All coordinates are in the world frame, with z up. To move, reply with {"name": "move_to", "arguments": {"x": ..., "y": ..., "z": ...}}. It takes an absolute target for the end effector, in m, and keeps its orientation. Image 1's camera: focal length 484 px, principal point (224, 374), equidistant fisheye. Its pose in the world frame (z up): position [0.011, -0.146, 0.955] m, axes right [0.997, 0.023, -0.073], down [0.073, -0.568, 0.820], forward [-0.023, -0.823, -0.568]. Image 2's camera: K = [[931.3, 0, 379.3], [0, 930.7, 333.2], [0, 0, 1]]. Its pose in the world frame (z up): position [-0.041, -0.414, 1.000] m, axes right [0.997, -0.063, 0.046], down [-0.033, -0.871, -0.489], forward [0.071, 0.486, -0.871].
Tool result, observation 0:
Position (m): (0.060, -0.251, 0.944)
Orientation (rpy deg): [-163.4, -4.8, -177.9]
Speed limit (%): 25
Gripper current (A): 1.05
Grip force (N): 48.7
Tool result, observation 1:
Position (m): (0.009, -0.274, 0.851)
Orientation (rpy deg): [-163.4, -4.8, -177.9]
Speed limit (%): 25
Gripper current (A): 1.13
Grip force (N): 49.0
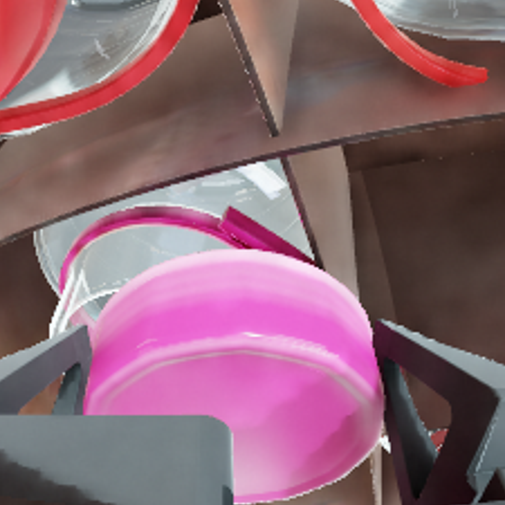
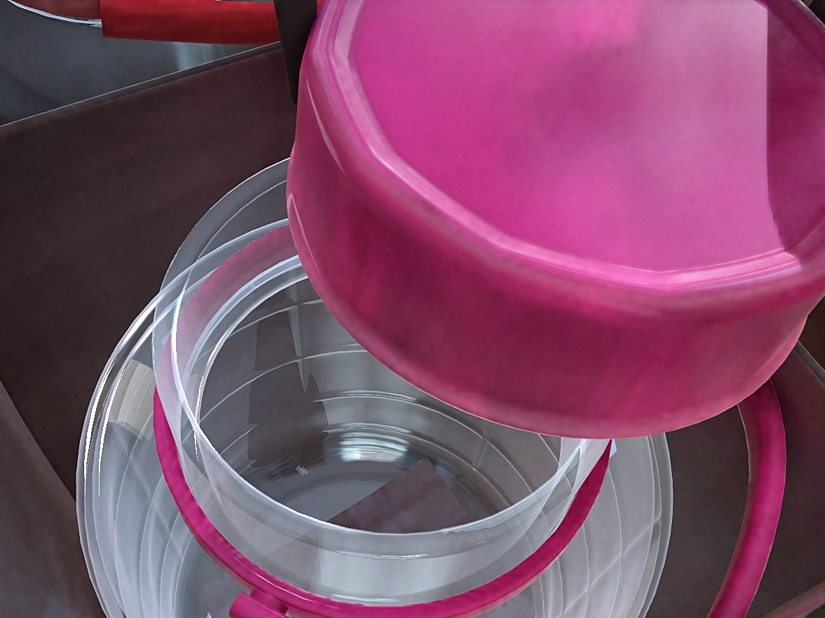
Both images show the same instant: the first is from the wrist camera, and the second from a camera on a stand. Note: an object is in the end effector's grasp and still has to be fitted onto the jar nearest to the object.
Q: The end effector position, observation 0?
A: (0.060, -0.251, 0.944)
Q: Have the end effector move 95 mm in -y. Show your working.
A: Now at (0.009, -0.274, 0.851)
Move by (0.000, -0.095, 0.000)
x: 0.009 + 0.000 = 0.009
y: -0.274 - 0.095 = -0.369
z: 0.851 + 0.000 = 0.851
So: {"name": "move_to", "arguments": {"x": 0.009, "y": -0.369, "z": 0.851}}
